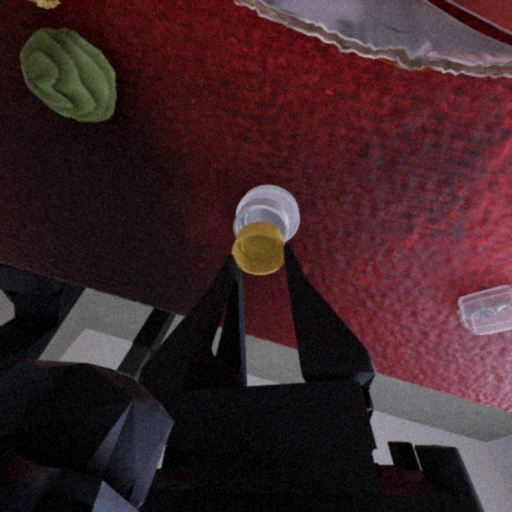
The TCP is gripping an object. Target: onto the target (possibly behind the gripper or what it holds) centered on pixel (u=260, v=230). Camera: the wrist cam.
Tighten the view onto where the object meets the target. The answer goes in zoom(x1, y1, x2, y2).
zoom(210, 170, 320, 280)
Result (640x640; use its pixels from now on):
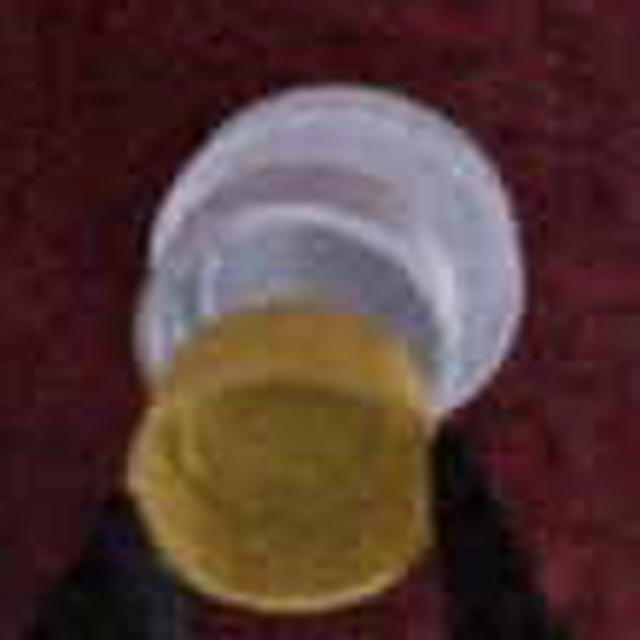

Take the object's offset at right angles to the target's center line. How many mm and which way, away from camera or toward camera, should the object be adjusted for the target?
4.8 mm toward the camera.

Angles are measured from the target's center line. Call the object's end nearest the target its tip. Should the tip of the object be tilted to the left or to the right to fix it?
The tip should be tilted to the right.

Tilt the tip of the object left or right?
Right

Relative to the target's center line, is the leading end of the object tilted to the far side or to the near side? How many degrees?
0 deg
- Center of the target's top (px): [293, 354]
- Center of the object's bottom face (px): [290, 418]
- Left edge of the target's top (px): [135, 314]
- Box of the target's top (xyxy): [135, 204, 456, 483]
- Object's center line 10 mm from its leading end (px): [287, 476]
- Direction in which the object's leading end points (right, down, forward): [0.05, -0.64, 0.77]
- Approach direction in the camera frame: [0.15, -0.61, 0.77]
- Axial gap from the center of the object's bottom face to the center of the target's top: 4.8 mm
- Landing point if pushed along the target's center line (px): [296, 393]
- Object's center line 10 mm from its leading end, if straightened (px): [276, 474]
